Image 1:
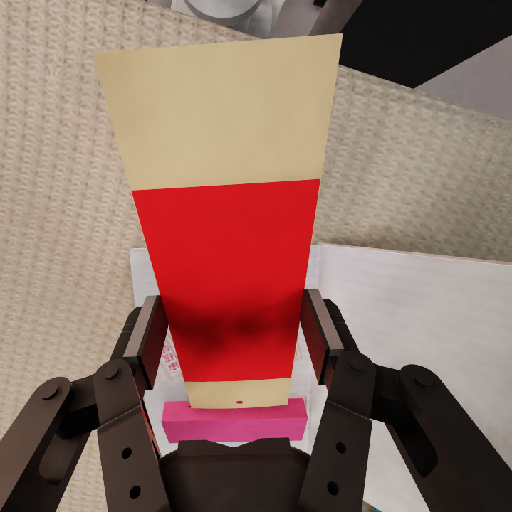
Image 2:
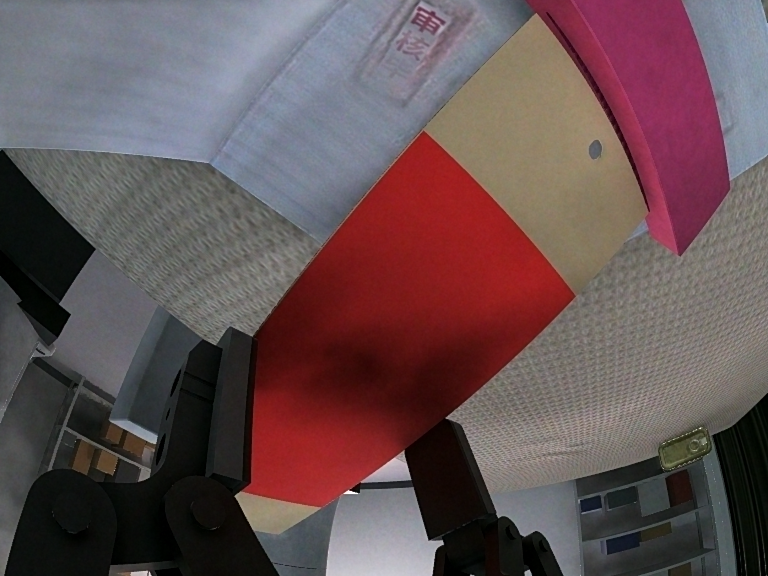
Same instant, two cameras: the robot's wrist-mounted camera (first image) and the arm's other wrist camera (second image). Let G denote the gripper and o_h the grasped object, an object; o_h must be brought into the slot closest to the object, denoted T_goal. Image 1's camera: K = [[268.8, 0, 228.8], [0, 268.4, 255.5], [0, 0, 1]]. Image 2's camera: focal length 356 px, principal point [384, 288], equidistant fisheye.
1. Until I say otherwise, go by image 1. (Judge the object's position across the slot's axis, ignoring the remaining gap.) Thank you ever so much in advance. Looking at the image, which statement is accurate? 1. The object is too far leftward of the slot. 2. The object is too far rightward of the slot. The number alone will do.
2
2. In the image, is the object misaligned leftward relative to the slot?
No
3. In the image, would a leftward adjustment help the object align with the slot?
Yes
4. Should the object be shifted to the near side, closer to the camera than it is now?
No
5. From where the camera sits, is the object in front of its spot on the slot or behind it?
in front
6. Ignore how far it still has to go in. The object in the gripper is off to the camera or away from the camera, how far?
To the camera, 2 mm.
